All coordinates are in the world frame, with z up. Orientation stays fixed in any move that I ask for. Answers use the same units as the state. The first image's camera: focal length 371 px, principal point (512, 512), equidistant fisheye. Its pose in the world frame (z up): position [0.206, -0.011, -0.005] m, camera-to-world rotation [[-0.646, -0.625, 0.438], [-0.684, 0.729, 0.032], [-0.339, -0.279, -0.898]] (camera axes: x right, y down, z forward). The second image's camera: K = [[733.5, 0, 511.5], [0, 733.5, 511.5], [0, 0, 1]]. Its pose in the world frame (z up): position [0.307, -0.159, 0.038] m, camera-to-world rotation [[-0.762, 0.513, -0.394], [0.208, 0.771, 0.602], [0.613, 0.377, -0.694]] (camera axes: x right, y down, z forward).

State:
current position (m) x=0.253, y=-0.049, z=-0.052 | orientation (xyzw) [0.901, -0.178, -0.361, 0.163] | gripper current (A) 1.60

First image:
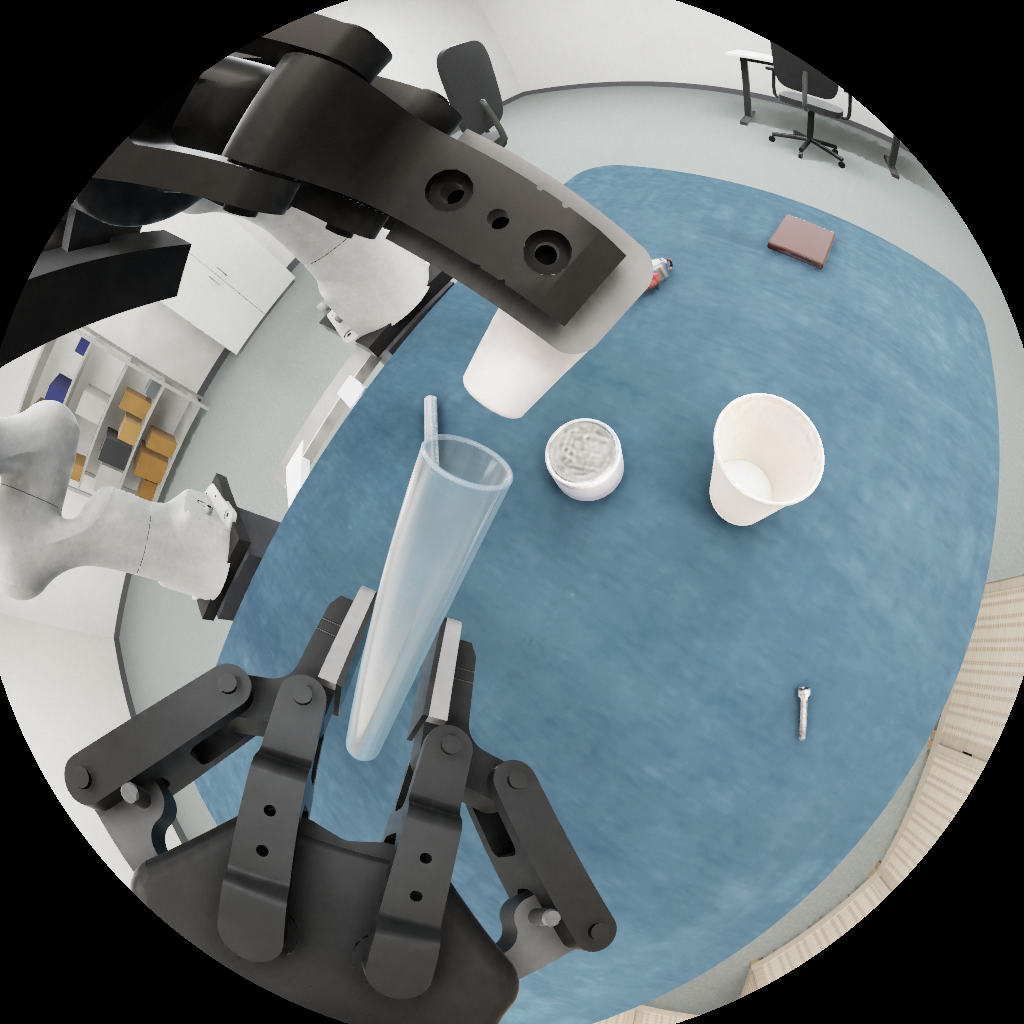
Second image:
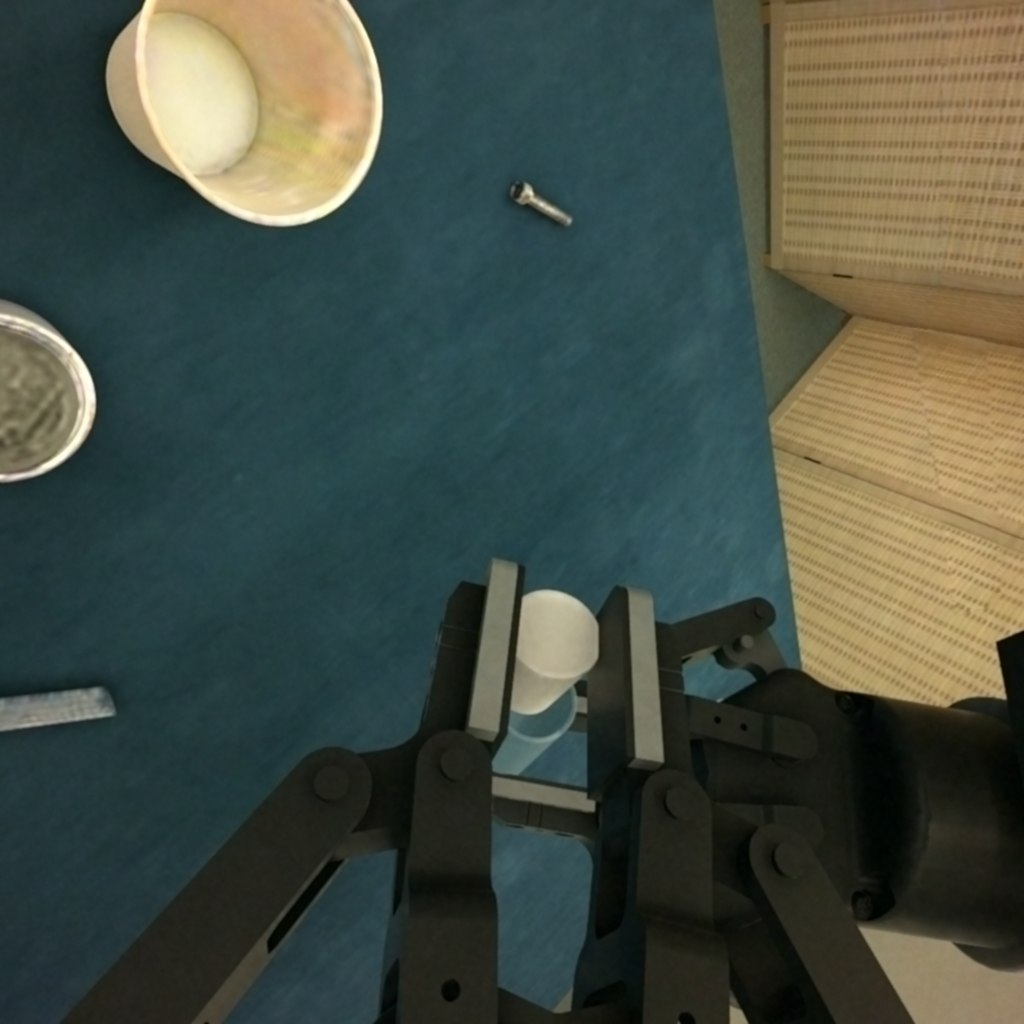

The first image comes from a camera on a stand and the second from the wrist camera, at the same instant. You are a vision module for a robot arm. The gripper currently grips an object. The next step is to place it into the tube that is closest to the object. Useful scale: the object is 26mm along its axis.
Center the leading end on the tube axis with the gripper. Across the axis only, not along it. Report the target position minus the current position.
x=-0.004, y=0.002, z=0.003

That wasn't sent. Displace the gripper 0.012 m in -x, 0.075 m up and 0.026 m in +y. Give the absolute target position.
x=0.241, y=-0.023, z=0.023

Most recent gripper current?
1.60 A
